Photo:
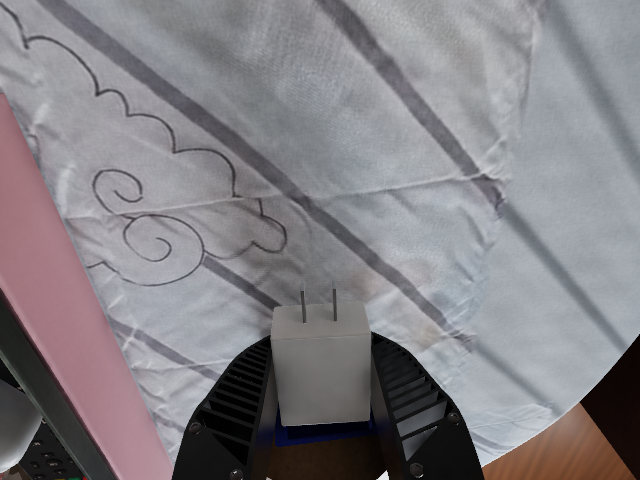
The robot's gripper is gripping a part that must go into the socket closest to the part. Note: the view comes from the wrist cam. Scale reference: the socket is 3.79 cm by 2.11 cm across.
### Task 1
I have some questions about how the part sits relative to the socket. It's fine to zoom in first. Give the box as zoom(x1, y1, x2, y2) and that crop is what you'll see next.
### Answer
zoom(190, 220, 430, 460)
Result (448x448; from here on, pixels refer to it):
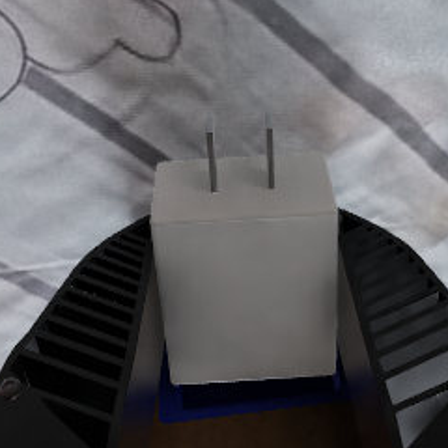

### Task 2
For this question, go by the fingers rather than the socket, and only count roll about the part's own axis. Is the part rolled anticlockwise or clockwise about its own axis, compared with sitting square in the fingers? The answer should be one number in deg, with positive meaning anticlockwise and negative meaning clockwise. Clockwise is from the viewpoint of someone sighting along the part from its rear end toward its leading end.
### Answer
1

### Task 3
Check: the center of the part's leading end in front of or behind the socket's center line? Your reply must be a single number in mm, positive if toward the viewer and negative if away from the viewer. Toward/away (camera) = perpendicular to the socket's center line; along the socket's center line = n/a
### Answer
0

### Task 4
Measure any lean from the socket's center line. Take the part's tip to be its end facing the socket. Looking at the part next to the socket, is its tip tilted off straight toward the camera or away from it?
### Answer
Its tip is tilted off toward the camera.

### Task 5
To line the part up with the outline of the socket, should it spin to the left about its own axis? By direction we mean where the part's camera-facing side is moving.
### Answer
No

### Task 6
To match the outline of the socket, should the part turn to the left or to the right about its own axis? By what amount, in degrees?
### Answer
3 degrees right

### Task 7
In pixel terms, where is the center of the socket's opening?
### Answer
(254, 353)

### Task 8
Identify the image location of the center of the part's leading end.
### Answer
(251, 345)

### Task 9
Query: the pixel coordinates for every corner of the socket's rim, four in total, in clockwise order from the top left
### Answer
(173, 319), (324, 301), (341, 390), (177, 411)

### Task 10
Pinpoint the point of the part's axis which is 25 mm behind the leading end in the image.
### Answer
(247, 264)

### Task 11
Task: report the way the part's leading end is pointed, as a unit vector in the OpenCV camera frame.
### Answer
[0.05, 0.90, 0.44]

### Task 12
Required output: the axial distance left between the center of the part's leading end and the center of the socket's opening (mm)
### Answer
5

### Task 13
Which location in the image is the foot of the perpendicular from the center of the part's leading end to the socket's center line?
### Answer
(254, 346)

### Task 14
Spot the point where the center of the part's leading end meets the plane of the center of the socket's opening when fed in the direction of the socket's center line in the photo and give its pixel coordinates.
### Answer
(252, 353)
